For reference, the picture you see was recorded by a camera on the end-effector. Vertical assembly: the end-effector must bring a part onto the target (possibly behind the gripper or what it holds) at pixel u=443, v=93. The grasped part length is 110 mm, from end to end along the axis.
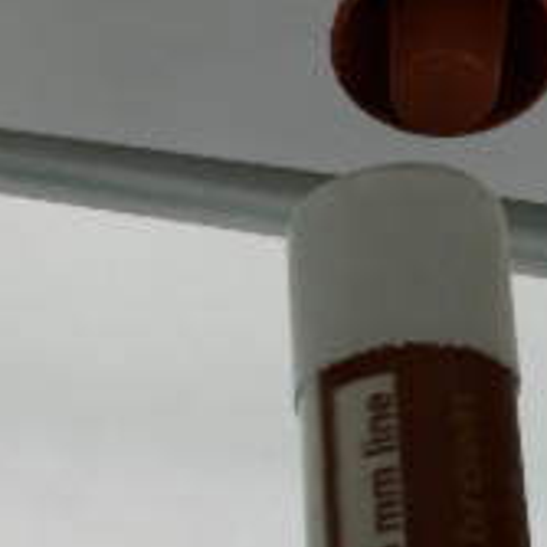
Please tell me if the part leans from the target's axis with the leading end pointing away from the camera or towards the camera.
towards
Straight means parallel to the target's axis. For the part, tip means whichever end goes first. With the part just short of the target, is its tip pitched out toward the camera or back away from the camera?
Out toward the camera
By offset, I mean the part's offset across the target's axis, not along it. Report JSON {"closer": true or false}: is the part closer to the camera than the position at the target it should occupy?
{"closer": false}
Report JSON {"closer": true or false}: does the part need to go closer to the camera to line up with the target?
{"closer": true}
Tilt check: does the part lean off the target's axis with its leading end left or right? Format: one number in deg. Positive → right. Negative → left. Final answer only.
-7
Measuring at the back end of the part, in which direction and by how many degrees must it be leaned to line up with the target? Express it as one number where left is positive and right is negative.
+7°
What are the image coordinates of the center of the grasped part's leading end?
[393, 220]
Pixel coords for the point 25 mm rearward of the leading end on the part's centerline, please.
[414, 492]
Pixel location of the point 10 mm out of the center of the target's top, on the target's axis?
[438, 178]
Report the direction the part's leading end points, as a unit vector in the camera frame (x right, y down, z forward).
[0.02, -0.91, 0.42]
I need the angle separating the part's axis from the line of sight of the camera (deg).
56°
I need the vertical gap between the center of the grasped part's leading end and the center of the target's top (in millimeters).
5 mm
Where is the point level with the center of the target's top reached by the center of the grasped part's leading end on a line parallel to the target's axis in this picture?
[396, 181]
